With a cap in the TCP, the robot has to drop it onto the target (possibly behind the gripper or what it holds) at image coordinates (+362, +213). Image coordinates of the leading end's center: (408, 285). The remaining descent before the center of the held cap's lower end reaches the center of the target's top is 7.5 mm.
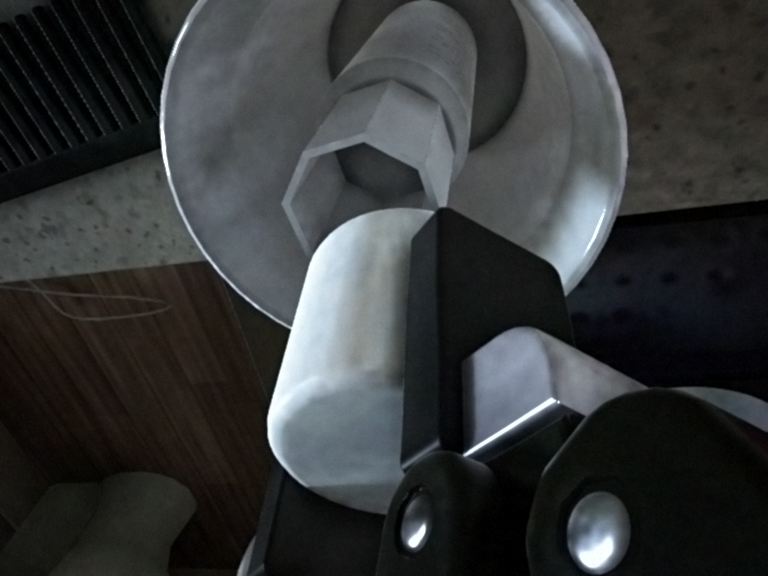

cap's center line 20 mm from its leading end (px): (398, 375)
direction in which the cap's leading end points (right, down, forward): [0.10, -0.67, 0.74]
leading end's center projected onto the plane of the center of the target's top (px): (412, 262)
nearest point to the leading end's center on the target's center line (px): (354, 233)
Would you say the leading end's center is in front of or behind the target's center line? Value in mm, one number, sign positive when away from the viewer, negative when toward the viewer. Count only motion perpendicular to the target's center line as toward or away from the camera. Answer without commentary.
6.9
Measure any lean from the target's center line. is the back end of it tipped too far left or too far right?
right
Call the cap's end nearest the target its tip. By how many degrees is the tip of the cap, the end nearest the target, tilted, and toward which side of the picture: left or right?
5° to the left
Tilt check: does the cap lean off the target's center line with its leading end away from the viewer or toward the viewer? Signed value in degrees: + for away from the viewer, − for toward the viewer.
-7
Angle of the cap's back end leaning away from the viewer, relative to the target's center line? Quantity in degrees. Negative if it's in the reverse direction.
7
